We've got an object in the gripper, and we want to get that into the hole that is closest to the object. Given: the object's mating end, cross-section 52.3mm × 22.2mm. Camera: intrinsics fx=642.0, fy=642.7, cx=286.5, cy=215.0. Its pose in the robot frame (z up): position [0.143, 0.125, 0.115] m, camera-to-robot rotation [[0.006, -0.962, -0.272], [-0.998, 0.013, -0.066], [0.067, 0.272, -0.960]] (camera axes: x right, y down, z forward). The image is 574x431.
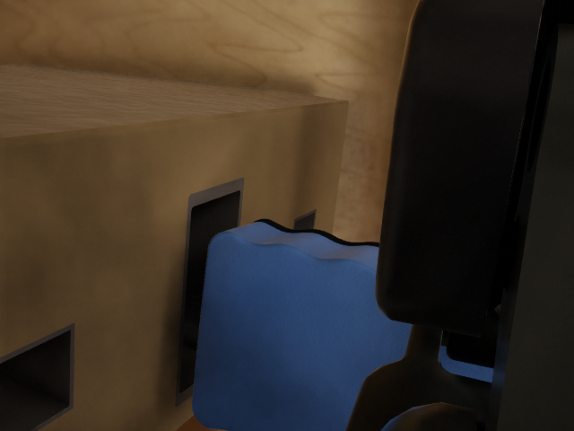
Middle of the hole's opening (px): [210, 290]
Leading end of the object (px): [218, 315]
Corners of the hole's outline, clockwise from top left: [191, 205], [240, 189], [225, 360], [178, 395]
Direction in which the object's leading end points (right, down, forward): [-0.90, -0.19, 0.39]
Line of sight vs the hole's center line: 62 degrees
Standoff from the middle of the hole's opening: 10.3 mm
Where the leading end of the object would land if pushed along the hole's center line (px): [186, 305]
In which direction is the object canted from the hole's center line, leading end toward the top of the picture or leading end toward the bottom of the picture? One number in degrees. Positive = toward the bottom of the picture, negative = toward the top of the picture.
+1
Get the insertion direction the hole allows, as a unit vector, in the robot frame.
[0.08, 0.86, -0.50]
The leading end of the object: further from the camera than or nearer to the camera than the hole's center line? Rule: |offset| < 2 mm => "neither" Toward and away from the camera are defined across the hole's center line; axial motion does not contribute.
Nearer
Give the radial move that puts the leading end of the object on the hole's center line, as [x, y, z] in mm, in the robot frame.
[-0.2, -6.0, -10.5]
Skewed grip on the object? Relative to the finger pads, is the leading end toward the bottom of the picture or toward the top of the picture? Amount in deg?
1 degree up
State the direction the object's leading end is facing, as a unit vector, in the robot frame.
[0.07, 0.87, -0.48]
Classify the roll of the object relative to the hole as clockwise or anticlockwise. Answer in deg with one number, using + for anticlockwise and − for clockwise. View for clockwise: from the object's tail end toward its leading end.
-5
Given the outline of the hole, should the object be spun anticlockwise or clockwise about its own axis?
Anticlockwise
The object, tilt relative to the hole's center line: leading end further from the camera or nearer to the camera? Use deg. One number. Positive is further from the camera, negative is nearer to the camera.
-1
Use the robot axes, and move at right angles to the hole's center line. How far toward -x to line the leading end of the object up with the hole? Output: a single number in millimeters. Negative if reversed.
+0.2
